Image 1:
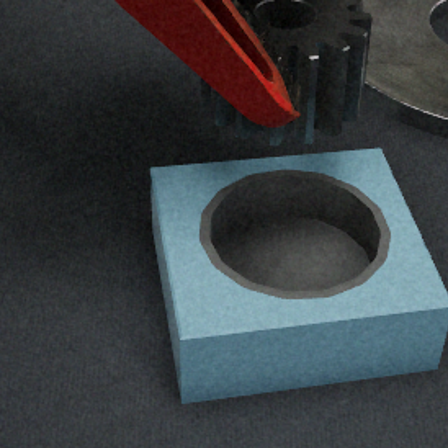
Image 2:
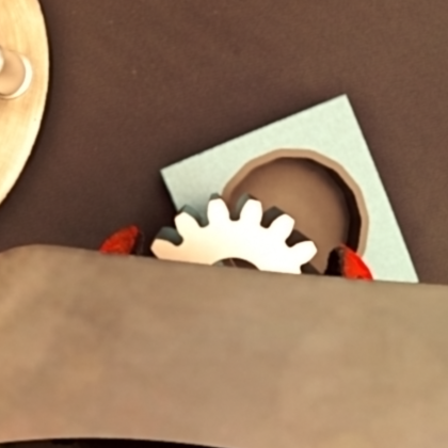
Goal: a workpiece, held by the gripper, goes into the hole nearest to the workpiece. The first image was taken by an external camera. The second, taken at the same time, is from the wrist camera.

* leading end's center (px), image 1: (281, 98)
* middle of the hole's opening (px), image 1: (295, 229)
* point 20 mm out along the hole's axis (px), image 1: (300, 170)
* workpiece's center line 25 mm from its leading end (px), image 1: (285, 13)
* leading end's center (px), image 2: (229, 270)
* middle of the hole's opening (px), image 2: (293, 227)
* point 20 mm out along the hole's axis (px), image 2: (304, 233)
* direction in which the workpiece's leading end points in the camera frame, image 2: [-0.09, -0.03, 1.00]
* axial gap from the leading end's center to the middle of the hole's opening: 25.5 mm
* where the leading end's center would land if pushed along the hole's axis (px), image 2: (225, 256)
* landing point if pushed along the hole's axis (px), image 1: (276, 174)

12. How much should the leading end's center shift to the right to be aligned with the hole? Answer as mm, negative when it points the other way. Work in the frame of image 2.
21.4

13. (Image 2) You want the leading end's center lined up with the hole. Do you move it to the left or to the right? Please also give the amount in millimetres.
right, 21.4 mm

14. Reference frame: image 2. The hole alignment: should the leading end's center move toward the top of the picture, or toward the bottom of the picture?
up

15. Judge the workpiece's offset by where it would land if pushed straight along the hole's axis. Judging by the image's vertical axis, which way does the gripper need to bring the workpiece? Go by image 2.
Up
